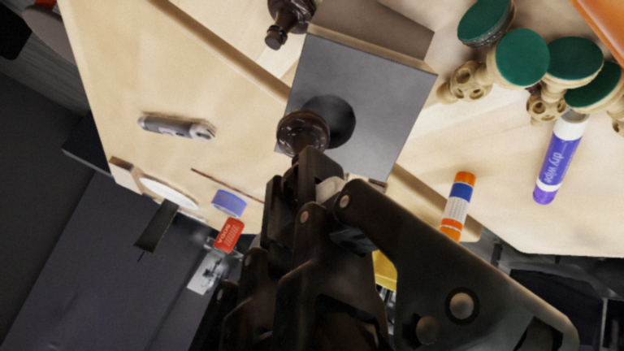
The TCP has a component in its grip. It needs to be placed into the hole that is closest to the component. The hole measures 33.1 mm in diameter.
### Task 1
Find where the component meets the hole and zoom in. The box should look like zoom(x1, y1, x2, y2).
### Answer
zoom(250, 70, 410, 230)
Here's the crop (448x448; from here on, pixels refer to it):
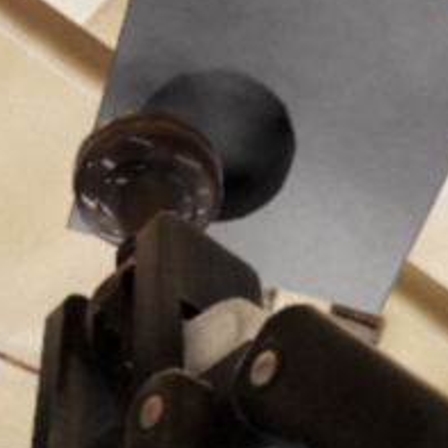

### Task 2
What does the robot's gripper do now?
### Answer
Tilt the component's tail end 4° left and 10° toward the camera, pivoting on its leading end. Shift the component 12.7 mm right. Then push it straight in.

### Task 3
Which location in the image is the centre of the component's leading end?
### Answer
[147, 172]

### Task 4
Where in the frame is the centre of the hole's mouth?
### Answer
[212, 148]

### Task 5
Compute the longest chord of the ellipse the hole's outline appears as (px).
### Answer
164 px

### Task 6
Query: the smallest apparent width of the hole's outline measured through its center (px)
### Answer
153 px

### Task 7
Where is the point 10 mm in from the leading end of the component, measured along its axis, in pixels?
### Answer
[147, 202]

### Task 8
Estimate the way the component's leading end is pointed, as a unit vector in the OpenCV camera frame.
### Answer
[-0.04, -0.65, 0.76]

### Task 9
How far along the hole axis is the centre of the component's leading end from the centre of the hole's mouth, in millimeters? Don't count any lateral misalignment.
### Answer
12.8 mm

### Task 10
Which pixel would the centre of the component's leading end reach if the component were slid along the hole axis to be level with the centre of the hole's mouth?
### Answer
[150, 146]
